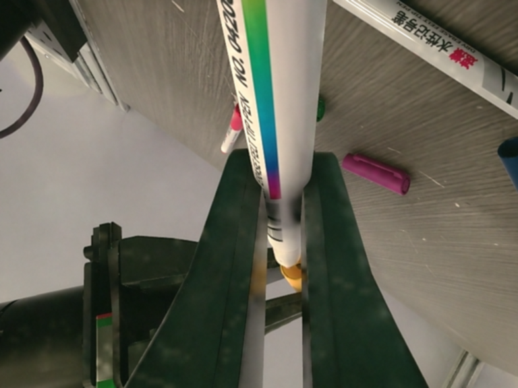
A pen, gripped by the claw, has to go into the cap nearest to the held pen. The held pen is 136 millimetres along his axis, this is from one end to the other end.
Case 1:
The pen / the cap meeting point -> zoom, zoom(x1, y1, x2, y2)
zoom(230, 220, 330, 320)
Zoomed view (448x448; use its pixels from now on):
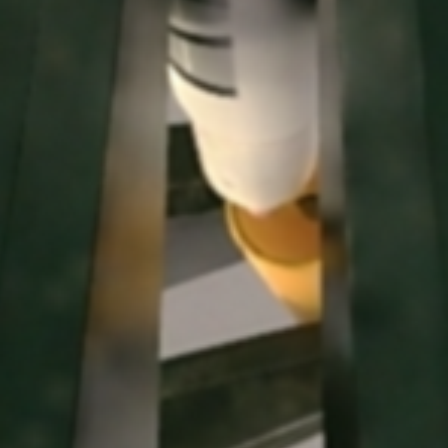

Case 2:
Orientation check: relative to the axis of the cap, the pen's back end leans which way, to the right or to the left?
right

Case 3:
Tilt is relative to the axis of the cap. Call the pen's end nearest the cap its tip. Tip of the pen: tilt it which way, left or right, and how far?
8° to the right

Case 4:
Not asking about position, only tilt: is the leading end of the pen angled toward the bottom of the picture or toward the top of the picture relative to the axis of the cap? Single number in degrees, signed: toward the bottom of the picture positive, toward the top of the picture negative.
1

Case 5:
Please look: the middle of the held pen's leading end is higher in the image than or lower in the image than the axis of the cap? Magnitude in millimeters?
lower, 0.4 mm

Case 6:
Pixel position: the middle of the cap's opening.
[293, 202]

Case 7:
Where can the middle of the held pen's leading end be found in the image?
[261, 205]

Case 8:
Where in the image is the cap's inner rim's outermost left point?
[236, 204]

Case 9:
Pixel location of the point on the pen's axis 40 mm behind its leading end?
[252, 43]

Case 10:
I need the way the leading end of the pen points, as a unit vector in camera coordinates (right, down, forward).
[0.08, 0.40, 0.91]

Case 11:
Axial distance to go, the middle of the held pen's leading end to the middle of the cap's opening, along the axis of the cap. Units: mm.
Unclear when looking along the axis: probably 0 to 6 mm. A look from the side would settle it.

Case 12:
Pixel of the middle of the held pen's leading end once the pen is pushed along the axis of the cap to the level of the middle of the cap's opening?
[264, 208]
